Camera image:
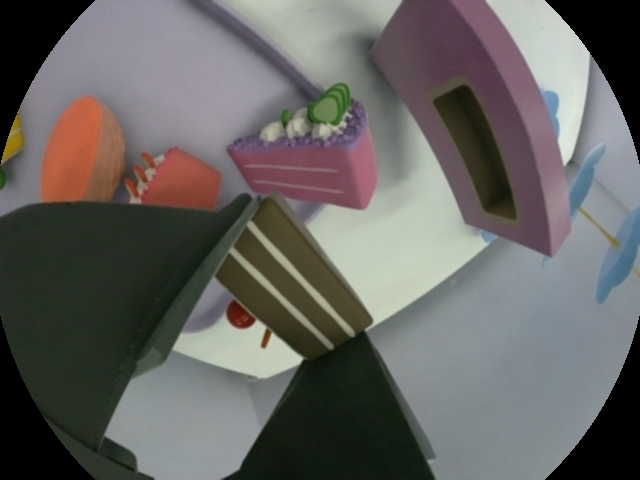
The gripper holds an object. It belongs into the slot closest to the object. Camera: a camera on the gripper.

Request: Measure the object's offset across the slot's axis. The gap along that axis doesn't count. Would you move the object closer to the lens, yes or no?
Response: No
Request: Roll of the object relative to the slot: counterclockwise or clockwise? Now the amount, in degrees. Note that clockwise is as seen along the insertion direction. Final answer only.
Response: clockwise, 2.7 deg
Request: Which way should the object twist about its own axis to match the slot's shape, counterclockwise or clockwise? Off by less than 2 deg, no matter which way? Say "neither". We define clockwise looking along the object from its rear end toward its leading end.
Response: counterclockwise
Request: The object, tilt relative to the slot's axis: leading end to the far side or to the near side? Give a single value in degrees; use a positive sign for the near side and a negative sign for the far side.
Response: -0.9
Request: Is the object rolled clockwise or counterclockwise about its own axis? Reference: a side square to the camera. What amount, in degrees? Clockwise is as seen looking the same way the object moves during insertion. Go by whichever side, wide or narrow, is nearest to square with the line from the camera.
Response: clockwise, 23.0 deg
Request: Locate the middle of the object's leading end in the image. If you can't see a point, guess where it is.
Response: (328, 257)
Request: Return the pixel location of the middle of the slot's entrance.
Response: (480, 157)
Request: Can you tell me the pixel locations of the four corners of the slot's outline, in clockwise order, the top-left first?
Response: (430, 100), (467, 82), (520, 222), (482, 211)
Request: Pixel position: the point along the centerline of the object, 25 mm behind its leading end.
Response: (278, 292)
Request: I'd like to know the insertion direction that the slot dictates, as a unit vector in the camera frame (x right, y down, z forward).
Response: [0.82, -0.57, -0.08]
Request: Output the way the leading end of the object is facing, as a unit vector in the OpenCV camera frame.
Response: [0.81, -0.59, -0.07]
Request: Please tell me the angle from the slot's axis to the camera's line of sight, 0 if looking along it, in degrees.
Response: 49.6 deg
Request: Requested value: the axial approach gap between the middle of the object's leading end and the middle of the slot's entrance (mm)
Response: 85 mm
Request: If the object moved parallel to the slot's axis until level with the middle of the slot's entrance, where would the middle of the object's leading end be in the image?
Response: (478, 150)
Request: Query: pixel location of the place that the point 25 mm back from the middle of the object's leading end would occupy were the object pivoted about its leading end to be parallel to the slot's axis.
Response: (277, 290)
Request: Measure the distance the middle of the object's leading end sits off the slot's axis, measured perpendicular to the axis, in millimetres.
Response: 4 mm
